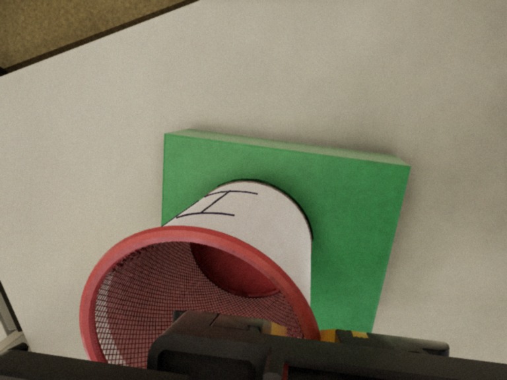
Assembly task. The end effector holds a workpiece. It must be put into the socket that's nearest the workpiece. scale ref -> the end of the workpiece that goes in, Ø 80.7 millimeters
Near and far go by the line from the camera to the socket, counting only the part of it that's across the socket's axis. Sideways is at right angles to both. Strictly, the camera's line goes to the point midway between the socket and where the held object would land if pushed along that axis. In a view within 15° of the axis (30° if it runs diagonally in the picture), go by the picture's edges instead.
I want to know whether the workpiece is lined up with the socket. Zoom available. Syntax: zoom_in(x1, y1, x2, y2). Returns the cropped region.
zoom_in(150, 150, 360, 360)
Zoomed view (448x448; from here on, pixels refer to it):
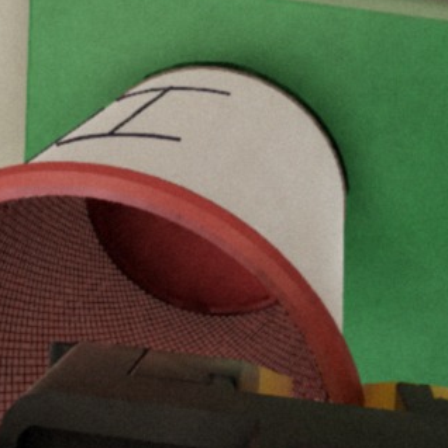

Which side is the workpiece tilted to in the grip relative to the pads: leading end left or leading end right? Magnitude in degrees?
Right, 2 degrees

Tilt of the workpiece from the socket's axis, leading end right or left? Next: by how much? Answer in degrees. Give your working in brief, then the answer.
Leading end at (210, 194)
50 mm back along its center line: (165, 279)
If it were straight, that would be at (165, 279)
The difference has a component of 0.0 px right
At about 4.31 px/mm, that's 0.0 / 4.31 = 0.0 mm
Its tail end leans asin(0.0 / 50) = 0° that way
=> 0 degrees

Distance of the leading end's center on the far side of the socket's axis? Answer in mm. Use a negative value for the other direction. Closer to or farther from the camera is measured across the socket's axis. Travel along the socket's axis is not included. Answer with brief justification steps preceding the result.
Leading end at (210, 194), socket at (212, 192)
Gap along the axis ≈ 10.5 mm
Pushed straight in, it lands at (217, 181)
Its miss has a component of 11.9 px toward the camera
Scale that way ≈ 2.9 px/mm
Offset = 11.9 / 2.9 = 4.1 mm
=> -4.1

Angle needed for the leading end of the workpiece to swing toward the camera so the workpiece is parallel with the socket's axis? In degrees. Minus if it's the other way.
0

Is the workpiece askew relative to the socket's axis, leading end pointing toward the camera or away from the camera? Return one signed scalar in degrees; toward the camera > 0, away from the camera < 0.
0
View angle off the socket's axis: 26 degrees
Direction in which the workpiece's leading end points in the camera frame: [0.20, -0.25, 0.95]
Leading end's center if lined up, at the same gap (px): (205, 206)
